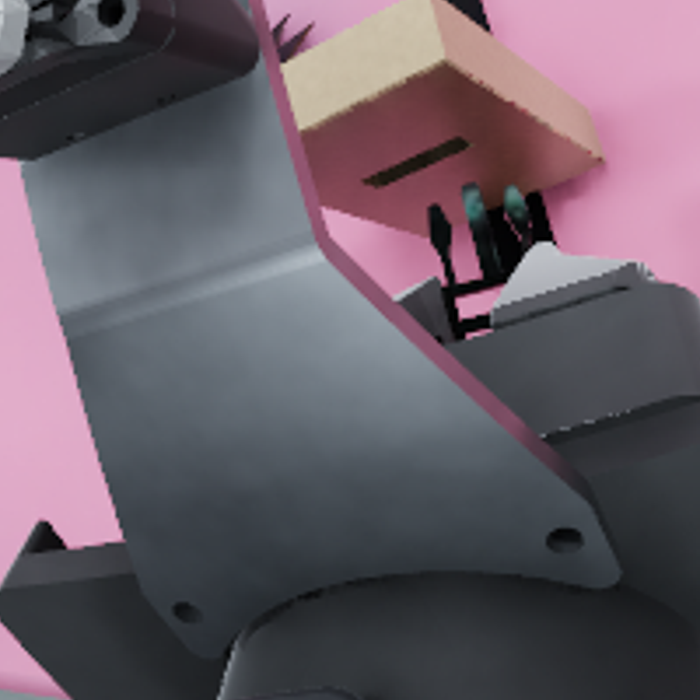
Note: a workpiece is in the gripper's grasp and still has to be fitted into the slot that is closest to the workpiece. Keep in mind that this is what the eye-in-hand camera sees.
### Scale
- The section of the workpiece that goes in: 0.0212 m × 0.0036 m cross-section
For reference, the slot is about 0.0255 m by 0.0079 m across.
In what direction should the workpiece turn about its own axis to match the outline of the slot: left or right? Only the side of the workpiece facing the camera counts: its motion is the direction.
Left
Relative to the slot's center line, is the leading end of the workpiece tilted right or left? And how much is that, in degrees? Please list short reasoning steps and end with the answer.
Leading end at (468, 185)
20 mm back along its center line: (492, 275)
If it were straight, that would be at (493, 274)
The difference has a component of 1.4 px left
At about 4.92 px/mm, that's 1.4 / 4.92 = 0.3 mm
Its back end leans asin(0.3 / 20) = 1° that way, so its leading end points right
Final answer: 1° right
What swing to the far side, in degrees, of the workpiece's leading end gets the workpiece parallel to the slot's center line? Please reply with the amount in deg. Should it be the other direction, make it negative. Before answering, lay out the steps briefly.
If it were straight, the workpiece would be seen about 70° from end-on
It's seen about 71° from end-on
Its back end leans 71 - 70 = 1° to the far side, so its leading end points to the near side
Final answer: 1
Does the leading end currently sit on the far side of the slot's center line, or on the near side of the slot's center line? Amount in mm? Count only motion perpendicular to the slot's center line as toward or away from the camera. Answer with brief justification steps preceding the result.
Leading end at (468, 185), slot at (416, 163)
Gap along the axis ≈ 8.9 mm
Pushed straight in, it lands at (458, 147)
Its miss has a component of 4.7 px to the near side
Scale that way ≈ 1.74 px/mm
Offset = 4.7 / 1.74 = 2.7 mm
Final answer: 2.7 mm to the near side
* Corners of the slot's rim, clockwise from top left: (359, 181), (458, 136), (475, 144), (378, 188)
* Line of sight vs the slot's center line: 68°
